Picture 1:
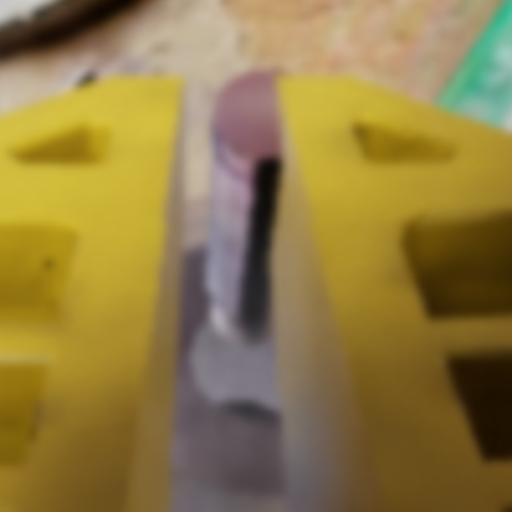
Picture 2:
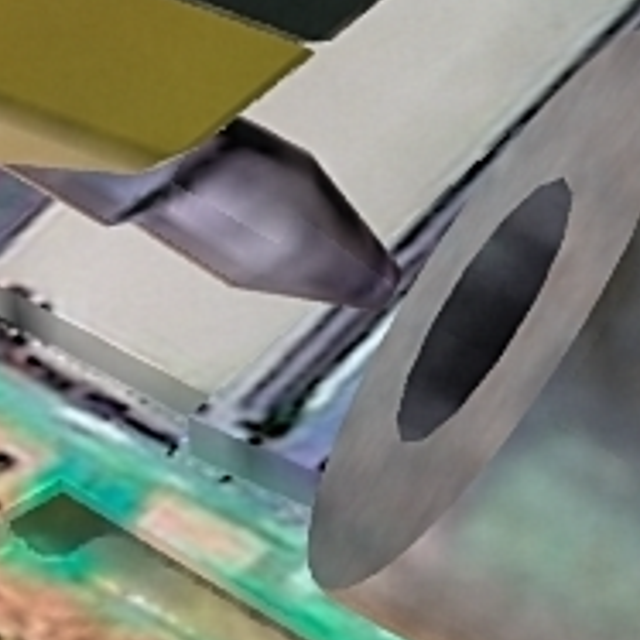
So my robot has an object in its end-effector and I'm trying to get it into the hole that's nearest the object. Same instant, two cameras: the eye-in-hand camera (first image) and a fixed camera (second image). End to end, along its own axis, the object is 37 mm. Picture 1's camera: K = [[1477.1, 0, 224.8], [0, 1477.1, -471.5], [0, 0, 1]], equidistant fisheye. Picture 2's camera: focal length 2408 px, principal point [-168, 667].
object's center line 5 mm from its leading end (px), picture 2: [280, 226]
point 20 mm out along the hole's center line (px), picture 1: [291, 245]
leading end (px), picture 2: [387, 289]
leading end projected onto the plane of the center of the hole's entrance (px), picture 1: [243, 358]
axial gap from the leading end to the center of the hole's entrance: 4.0 mm
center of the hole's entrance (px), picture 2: [481, 311]
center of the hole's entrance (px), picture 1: [263, 359]
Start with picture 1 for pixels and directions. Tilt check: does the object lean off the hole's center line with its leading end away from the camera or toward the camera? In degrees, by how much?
5° away
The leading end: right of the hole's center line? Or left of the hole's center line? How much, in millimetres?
1.6 mm left
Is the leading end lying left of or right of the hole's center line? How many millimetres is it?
1.6 mm left
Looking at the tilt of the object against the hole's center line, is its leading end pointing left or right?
right
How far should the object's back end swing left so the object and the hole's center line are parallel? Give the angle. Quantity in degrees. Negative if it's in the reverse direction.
-3
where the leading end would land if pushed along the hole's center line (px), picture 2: [474, 338]
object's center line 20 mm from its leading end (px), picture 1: [257, 232]
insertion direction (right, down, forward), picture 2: [0.88, 0.47, 0.10]
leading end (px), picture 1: [247, 338]
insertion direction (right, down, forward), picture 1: [-0.08, 0.84, 0.53]
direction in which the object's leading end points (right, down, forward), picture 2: [0.87, 0.45, 0.19]
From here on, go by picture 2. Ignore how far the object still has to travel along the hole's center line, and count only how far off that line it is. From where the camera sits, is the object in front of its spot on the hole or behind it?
in front
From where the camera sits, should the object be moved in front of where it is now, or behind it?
behind
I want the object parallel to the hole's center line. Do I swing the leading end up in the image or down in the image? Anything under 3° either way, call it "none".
none
